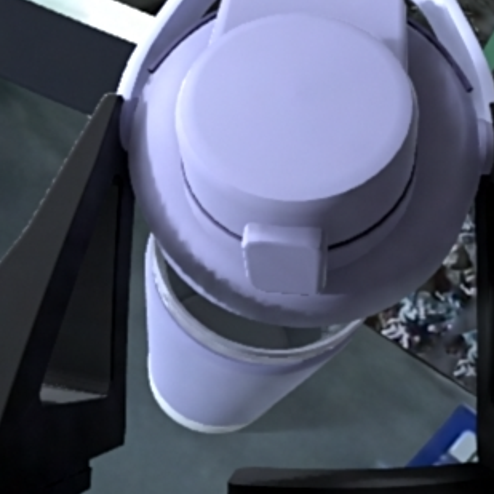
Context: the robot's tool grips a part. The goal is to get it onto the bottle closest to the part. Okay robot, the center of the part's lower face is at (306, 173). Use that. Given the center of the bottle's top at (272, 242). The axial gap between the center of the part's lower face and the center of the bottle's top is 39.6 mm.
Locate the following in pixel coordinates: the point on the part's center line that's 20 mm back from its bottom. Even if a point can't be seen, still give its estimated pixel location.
(304, 123)
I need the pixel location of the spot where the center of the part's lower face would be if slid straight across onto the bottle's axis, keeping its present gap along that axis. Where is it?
(302, 173)
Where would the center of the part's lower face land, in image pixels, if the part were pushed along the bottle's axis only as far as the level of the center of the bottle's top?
(275, 242)
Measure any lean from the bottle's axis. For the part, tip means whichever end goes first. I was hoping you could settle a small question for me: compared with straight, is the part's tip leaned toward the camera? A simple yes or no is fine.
No
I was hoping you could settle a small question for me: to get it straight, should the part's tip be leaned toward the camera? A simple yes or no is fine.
Yes
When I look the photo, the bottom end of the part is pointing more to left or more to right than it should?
right
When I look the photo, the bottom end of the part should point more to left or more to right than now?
left
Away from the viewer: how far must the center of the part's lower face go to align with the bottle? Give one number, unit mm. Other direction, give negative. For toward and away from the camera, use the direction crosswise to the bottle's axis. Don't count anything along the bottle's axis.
-0.3
